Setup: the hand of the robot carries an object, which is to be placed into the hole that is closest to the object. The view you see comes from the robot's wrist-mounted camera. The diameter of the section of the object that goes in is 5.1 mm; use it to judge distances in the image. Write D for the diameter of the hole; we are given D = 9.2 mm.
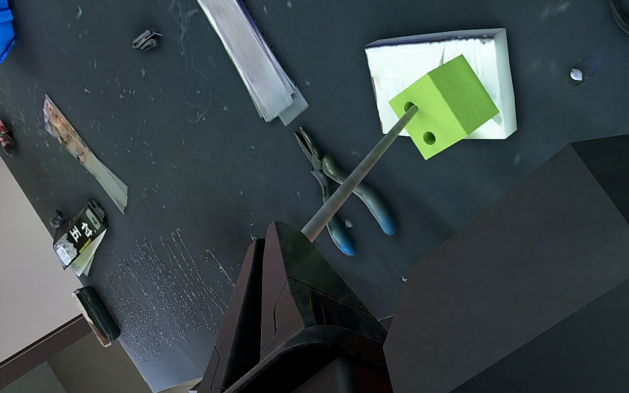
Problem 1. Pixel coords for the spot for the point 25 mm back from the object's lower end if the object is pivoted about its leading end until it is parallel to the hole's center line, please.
(392, 122)
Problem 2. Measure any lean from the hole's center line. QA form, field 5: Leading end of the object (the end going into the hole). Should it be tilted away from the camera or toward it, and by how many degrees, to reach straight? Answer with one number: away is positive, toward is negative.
-23°
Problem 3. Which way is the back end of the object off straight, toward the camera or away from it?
Toward the camera, by 23°.
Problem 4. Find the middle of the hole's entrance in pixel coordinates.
(410, 108)
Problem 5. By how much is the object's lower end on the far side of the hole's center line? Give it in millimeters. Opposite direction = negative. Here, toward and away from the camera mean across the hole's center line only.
-5.1
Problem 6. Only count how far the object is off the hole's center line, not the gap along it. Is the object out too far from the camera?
No
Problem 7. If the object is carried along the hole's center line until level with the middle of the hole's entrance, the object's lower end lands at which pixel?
(417, 107)
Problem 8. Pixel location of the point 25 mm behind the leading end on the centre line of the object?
(407, 117)
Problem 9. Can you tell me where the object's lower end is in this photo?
(414, 109)
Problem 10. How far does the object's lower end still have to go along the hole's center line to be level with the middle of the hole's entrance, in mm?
3.0 mm
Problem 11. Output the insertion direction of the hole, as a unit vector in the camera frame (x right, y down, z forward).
[0.64, -0.42, 0.65]
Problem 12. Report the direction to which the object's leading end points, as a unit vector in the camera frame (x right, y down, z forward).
[0.32, -0.33, 0.89]
